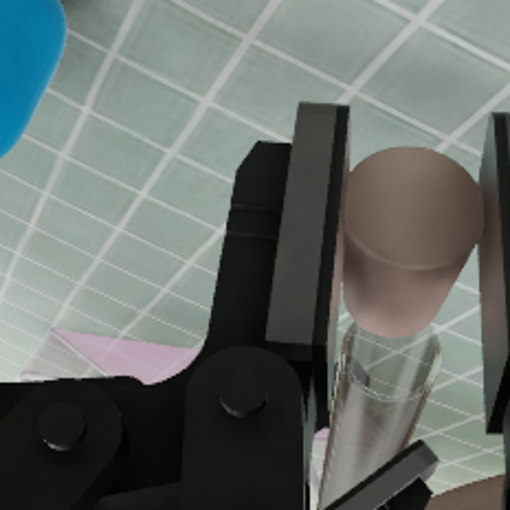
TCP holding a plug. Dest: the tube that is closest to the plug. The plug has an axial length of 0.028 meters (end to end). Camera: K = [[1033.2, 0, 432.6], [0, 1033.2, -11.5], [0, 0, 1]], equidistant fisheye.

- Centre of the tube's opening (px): (391, 352)
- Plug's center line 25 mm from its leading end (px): (411, 214)
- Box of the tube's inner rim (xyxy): [346, 311, 436, 394]
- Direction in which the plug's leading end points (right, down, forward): [-0.14, 0.68, 0.72]
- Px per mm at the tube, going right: 5.4
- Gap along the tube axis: 35.8 mm
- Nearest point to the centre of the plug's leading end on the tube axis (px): (413, 273)
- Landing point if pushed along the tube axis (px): (373, 370)
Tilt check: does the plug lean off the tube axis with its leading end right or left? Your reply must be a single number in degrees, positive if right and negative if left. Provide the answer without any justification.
0
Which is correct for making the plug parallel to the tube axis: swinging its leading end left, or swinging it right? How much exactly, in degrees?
0 degrees
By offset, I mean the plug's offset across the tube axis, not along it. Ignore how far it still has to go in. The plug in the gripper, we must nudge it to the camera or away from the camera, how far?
Away from the camera, 4.5 mm.
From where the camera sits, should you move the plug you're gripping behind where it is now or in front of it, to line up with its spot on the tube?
Behind
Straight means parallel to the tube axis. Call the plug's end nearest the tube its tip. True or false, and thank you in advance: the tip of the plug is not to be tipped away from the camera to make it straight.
False
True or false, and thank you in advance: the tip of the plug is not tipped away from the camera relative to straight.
True
